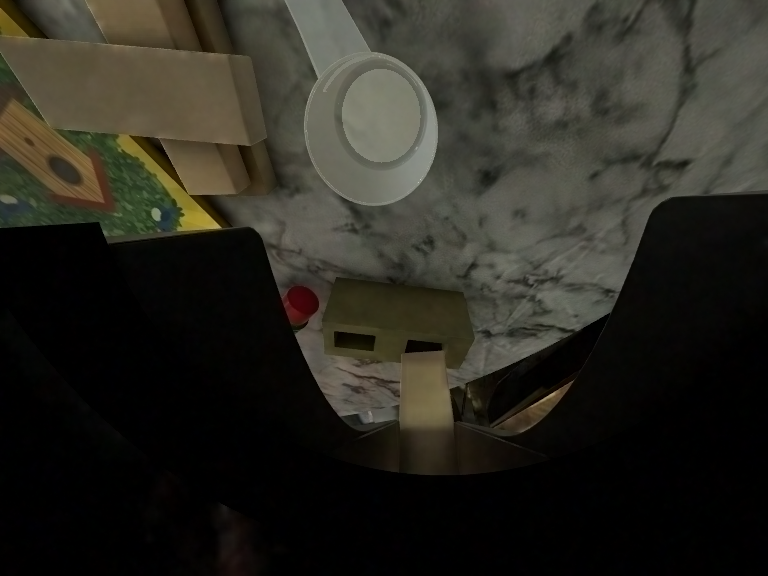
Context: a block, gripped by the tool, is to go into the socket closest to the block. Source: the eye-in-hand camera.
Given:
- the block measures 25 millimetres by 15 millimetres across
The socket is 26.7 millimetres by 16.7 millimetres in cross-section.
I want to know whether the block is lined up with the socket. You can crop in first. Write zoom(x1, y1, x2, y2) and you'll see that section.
zoom(330, 260, 600, 530)
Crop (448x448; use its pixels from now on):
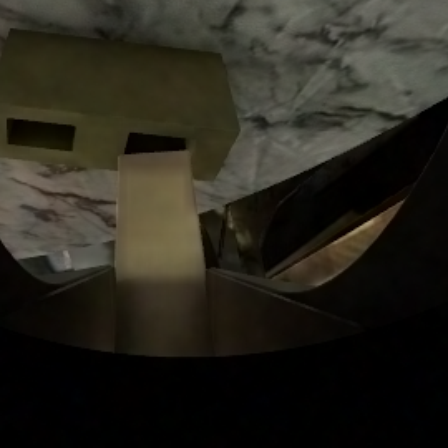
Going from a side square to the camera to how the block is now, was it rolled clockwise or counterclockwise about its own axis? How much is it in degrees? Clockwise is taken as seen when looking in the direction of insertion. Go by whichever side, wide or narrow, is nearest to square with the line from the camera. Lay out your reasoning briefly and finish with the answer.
Across its leading end, its midline runs from (121, 167) to (190, 163)
Square to the camera, that would run from (121, 166) to (190, 165)
So it's rolled about 4° counterclockwise
Answer: counterclockwise, 4 degrees
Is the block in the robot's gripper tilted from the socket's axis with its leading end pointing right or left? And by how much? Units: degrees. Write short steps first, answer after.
Leading end at (155, 165)
50 mm back along its center line: (163, 313)
If it were straight, that would be at (164, 321)
The difference has a component of 0.5 px left
At about 3.73 px/mm, that's 0.5 / 3.73 = 0.1 mm
Its back end leans asin(0.1 / 50) = 0° that way
Answer: 0 degrees
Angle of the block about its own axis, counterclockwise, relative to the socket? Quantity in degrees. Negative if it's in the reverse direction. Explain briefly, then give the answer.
Across its leading end, its midline runs from (121, 167) to (190, 163)
Matched to the socket, that would run from (121, 160) to (189, 170)
So it's rolled about 17° counterclockwise
Answer: +17
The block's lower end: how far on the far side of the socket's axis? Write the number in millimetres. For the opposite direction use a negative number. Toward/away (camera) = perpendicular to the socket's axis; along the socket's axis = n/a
-6.5
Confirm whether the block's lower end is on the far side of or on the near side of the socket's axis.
near side
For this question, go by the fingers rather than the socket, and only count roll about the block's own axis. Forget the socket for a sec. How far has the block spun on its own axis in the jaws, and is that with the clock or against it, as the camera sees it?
5 degrees against the clock
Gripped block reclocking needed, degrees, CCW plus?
-5°
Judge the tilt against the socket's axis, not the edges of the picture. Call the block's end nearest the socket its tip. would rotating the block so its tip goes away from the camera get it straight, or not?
no
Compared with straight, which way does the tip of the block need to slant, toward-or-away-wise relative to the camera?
Toward the camera
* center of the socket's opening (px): (159, 149)
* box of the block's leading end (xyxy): [118, 148, 191, 181]
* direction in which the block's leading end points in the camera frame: [0.08, -0.56, 0.82]
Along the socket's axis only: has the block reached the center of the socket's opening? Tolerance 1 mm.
no
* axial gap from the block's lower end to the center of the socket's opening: 12.0 mm
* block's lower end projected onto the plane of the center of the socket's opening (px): (153, 138)
